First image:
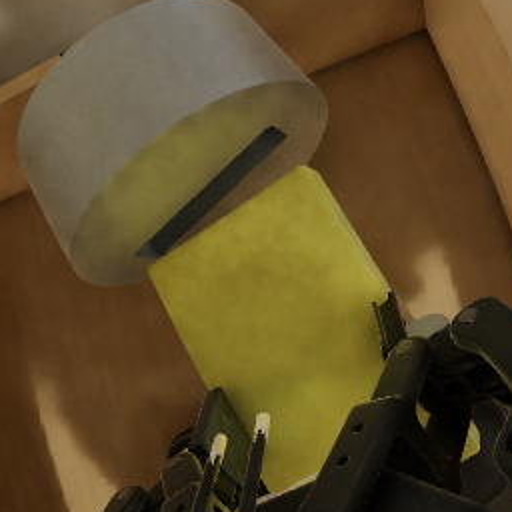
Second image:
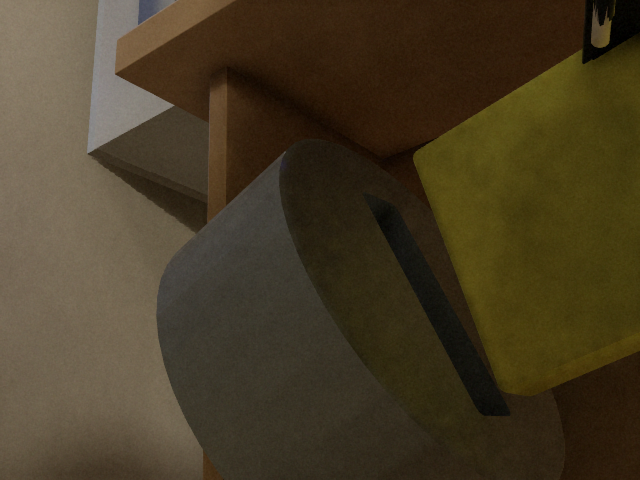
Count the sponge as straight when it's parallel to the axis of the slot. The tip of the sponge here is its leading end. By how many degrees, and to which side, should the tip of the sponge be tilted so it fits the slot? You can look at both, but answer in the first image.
8° to the left
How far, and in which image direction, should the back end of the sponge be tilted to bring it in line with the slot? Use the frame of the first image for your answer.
8° to the right
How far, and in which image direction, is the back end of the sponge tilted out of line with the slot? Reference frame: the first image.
8° to the left
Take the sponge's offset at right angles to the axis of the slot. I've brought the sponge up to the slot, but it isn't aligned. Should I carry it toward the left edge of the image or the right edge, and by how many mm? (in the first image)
The left edge, 1 mm
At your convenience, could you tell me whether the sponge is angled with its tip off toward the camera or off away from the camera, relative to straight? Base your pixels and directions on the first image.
Toward
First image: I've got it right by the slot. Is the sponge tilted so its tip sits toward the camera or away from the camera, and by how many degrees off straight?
Tip toward the camera, 5°
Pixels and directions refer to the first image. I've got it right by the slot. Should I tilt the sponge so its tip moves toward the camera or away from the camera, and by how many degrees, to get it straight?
Tip away from the camera, 5°
